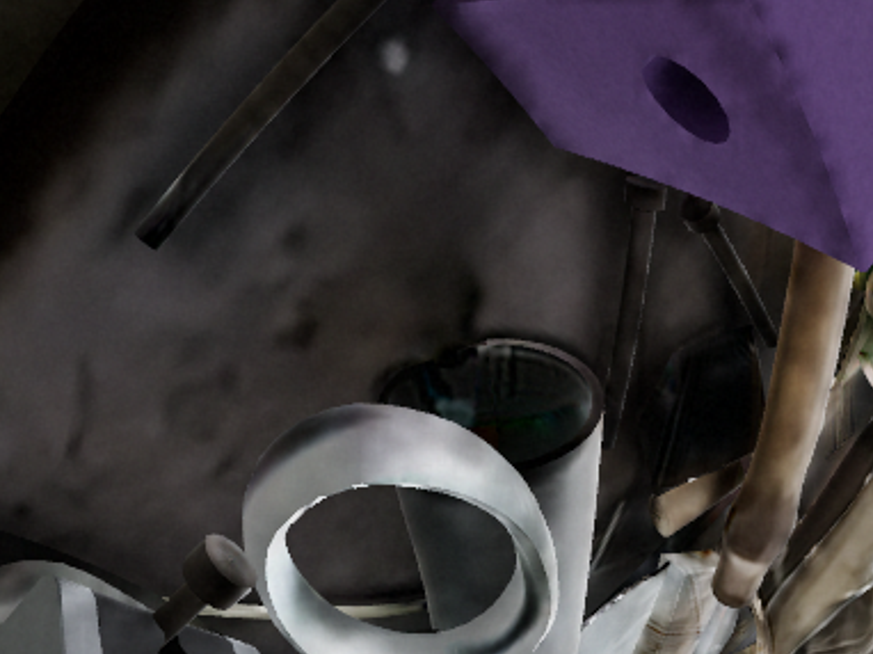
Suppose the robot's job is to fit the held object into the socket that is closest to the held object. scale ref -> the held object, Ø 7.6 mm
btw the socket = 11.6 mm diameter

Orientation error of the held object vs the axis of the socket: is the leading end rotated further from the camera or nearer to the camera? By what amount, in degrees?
nearer, 1 deg
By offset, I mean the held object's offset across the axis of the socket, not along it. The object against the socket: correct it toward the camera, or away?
away
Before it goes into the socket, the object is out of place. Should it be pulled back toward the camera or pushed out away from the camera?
Pushed out
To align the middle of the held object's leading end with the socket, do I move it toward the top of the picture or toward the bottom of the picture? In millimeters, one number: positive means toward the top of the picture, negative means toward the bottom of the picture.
-0.2
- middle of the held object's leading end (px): (231, 560)
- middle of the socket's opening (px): (685, 100)
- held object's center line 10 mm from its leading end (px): (177, 612)
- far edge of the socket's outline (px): (670, 116)
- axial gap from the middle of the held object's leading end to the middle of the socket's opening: 70.9 mm
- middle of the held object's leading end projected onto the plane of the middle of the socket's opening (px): (689, 93)
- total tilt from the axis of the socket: 1 deg
